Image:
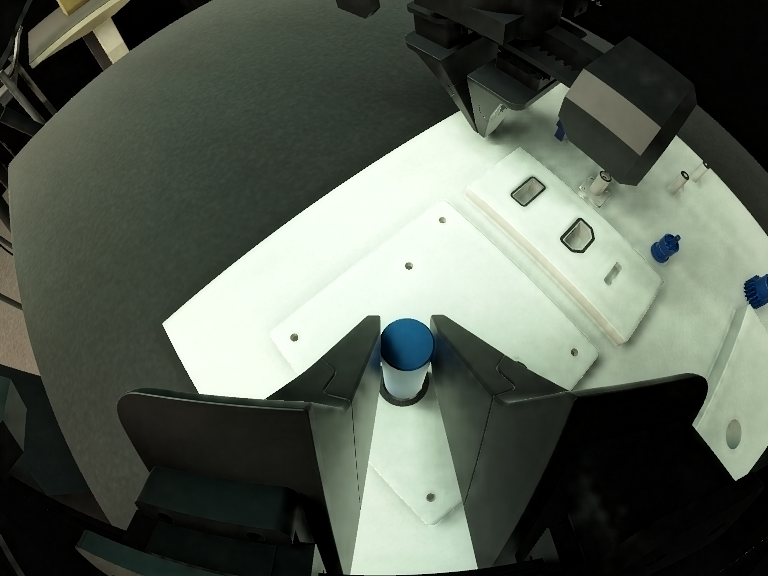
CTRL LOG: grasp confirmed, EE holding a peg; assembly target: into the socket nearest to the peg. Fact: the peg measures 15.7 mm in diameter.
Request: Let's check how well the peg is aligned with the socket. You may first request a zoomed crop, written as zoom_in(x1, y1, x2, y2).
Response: zoom_in(350, 330, 450, 430)
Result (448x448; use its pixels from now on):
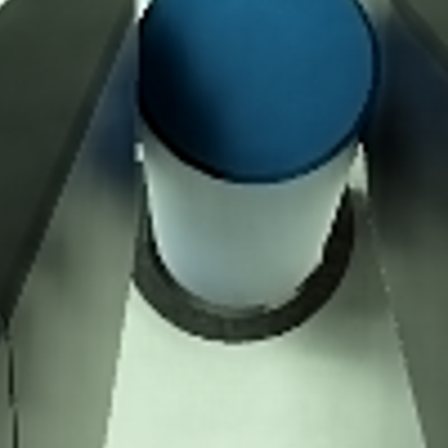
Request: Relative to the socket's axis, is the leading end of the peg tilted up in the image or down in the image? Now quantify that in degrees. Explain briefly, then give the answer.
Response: Leading end at (240, 223)
30 mm back along its center line: (248, 139)
If it were straight, that would be at (248, 175)
The difference has a component of 36.4 px up in the image
At about 13.38 px/mm, that's 36.4 / 13.38 = 2.7 mm
Its rear end leans asin(2.7 / 30) = 5° that way, so its leading end points down in the image
Answer: down, 5°
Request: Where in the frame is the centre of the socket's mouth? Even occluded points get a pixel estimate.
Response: (236, 226)
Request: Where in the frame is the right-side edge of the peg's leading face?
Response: (326, 222)
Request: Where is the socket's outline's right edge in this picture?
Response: (328, 224)
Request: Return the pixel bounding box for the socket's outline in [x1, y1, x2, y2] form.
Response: [145, 137, 327, 316]
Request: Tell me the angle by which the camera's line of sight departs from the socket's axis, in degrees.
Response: 7°
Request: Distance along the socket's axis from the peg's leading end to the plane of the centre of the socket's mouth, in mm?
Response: Can't tell exactly from nearly end-on: roughly 0 to 6 mm. A side view would help.
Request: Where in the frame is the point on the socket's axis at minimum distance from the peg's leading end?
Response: (237, 222)
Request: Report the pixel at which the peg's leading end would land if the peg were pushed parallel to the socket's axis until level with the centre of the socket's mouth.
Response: (239, 227)
